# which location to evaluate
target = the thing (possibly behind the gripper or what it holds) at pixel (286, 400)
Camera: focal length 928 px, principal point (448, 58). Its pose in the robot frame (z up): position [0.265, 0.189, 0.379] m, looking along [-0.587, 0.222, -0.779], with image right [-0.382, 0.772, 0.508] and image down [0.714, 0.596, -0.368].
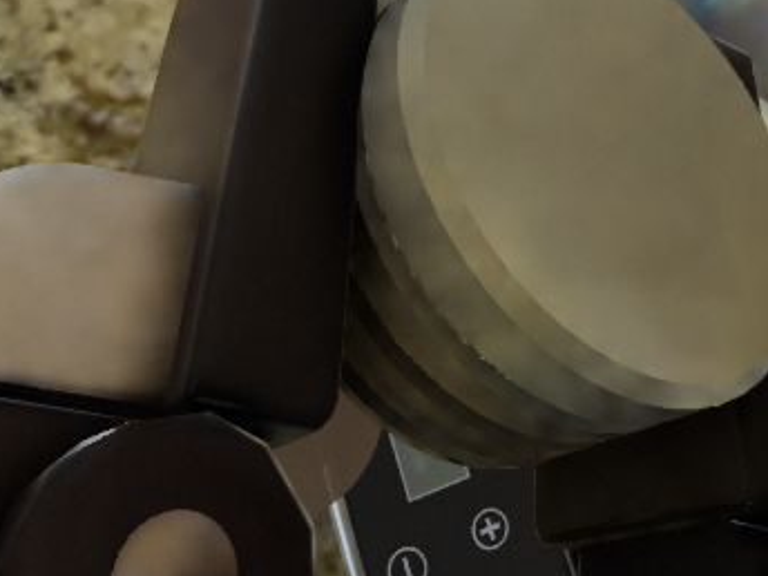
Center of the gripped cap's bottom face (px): (466, 236)
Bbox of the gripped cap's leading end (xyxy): [266, 48, 628, 469]
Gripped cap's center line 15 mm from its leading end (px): (608, 146)
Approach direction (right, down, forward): [-0.51, 0.37, 0.78]
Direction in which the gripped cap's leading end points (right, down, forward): [-0.56, 0.49, 0.67]
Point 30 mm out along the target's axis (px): (412, 372)
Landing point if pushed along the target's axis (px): (234, 333)
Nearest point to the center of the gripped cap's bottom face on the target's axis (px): (547, 343)

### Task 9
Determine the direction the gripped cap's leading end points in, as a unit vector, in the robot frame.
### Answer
[0.17, 0.01, -0.99]

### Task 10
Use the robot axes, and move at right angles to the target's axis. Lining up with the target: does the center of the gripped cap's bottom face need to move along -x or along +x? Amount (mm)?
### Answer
+x, 3.1 mm

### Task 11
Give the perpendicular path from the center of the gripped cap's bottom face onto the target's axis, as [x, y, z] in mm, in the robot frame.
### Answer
[3.1, 9.1, 0.0]

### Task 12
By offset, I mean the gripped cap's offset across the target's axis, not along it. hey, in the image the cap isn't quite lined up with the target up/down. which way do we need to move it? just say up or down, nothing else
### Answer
down

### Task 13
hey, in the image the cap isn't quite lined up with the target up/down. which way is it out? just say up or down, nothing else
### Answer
up

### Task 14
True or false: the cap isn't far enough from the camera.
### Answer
True

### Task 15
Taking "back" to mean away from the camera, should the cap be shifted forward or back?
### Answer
back

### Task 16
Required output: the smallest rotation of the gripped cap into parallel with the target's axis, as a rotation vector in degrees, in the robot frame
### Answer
[-1, 10, 0]

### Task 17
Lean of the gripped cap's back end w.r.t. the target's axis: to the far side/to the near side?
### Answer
Far side

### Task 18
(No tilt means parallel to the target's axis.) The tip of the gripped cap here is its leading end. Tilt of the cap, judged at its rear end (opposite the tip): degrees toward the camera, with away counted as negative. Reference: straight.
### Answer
-7°

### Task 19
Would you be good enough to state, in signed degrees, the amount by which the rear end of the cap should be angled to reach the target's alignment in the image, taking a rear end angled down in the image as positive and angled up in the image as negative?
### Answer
+7°

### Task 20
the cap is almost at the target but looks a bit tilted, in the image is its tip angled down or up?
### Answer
its tip is angled down.
